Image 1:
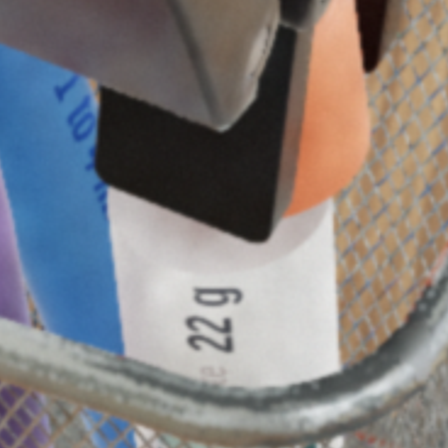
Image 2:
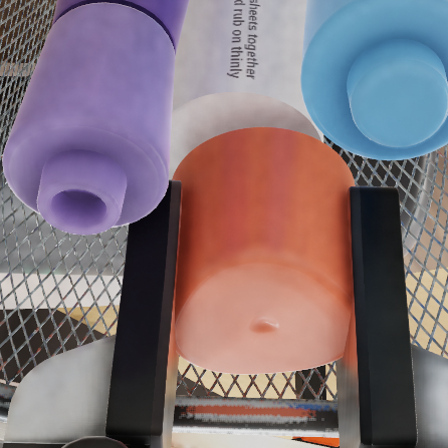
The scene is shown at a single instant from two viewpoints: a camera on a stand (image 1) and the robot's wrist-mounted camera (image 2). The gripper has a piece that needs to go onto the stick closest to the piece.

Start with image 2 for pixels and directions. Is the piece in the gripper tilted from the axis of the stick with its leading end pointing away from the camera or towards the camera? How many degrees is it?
Away, 2°
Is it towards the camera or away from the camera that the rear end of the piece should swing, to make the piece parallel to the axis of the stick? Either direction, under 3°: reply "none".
none
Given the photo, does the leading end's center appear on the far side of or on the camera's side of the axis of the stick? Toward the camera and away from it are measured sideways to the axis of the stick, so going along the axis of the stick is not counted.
Far side
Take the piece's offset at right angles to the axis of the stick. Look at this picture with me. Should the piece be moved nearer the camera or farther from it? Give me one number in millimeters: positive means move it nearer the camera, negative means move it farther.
+2.5 mm
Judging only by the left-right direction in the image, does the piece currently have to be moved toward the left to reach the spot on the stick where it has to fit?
Yes
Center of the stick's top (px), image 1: x=219, y=191
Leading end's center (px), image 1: x=250, y=140
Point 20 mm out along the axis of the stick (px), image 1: x=208, y=65
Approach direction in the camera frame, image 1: [0.05, 0.70, 0.71]
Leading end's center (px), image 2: x=262, y=194
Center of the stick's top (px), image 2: x=238, y=155
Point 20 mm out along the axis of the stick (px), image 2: x=233, y=258
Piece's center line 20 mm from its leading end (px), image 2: x=263, y=299
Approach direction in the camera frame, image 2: [0.01, -0.72, 0.69]
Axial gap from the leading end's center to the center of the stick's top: 5.5 mm
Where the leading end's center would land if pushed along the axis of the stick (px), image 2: x=263, y=168
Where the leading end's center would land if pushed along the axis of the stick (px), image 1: x=252, y=174
